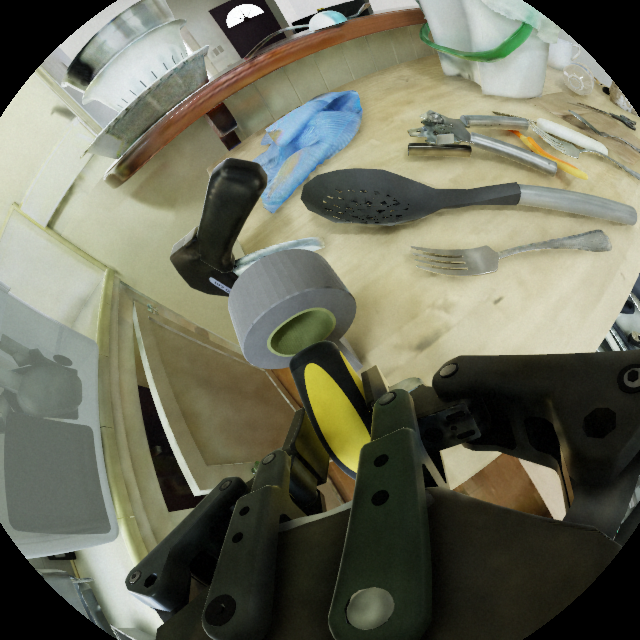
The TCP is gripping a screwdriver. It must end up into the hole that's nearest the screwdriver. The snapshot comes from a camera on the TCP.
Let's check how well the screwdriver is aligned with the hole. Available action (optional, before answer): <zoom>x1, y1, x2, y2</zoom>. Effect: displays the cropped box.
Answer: <zoom>180, 280, 430, 530</zoom>
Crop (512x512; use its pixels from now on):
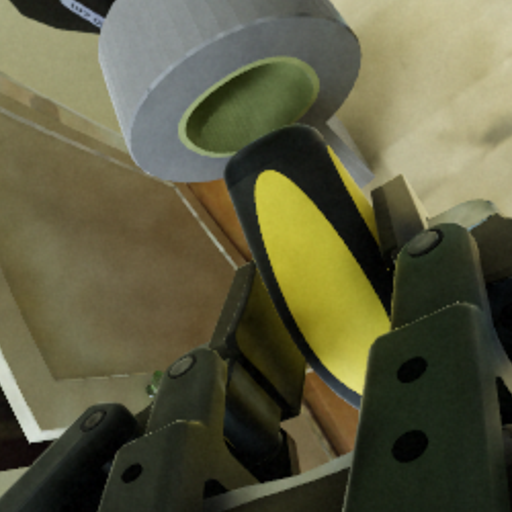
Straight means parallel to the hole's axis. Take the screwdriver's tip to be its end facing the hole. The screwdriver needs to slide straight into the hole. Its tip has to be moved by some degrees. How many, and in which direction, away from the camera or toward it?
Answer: 16 degrees, away from the camera.
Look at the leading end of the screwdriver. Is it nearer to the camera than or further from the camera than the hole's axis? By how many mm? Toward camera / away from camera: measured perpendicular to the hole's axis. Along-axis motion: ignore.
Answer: further, 7.7 mm
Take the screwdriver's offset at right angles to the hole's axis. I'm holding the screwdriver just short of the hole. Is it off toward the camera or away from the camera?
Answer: It's off away from the camera.
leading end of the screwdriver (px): (263, 139)
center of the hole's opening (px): (251, 111)
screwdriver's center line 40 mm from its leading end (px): (350, 302)
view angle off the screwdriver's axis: 78 deg
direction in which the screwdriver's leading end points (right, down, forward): [-0.46, -0.84, 0.28]
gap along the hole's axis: 3.1 mm
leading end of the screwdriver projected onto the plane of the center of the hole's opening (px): (257, 128)
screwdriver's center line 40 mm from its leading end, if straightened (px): (351, 301)
